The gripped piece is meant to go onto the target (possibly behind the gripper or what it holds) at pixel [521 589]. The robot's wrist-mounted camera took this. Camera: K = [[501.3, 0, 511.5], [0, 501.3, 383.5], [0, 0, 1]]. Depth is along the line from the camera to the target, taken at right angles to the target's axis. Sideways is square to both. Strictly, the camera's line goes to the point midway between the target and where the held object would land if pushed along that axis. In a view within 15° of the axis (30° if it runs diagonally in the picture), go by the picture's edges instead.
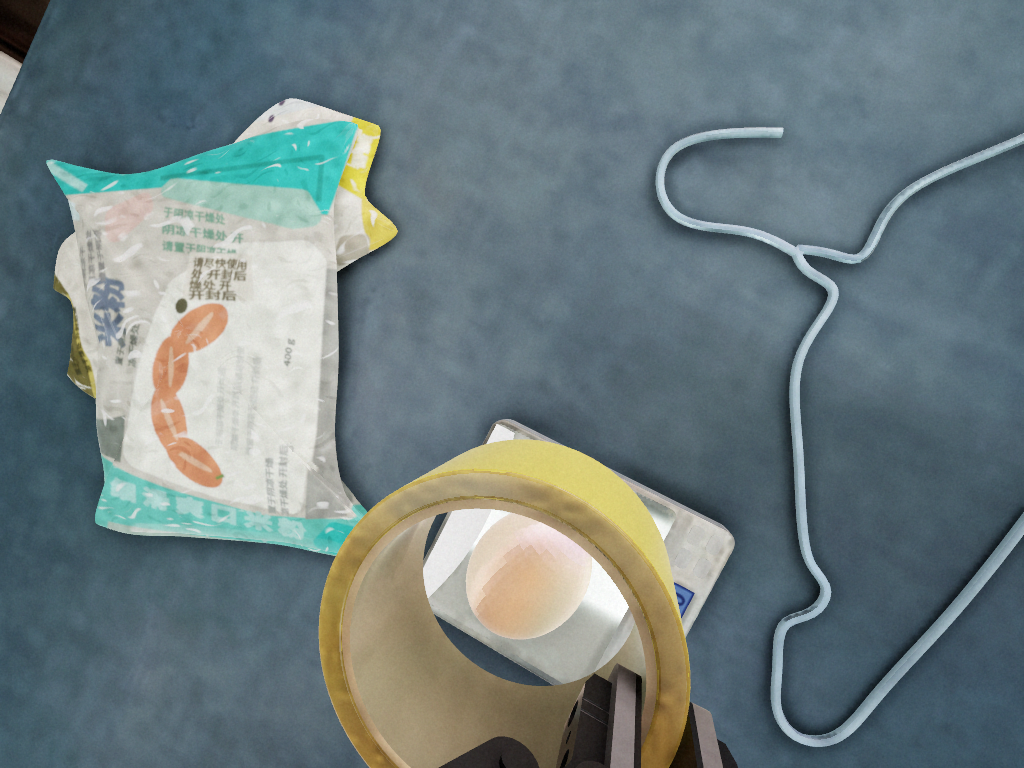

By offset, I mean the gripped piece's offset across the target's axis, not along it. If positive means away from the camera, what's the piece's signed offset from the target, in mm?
-9.3 mm
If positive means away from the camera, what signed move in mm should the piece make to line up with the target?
+9.3 mm
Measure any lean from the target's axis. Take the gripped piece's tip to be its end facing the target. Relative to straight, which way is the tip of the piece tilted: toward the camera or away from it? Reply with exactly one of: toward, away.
toward
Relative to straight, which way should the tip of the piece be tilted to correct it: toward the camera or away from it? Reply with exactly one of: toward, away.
away
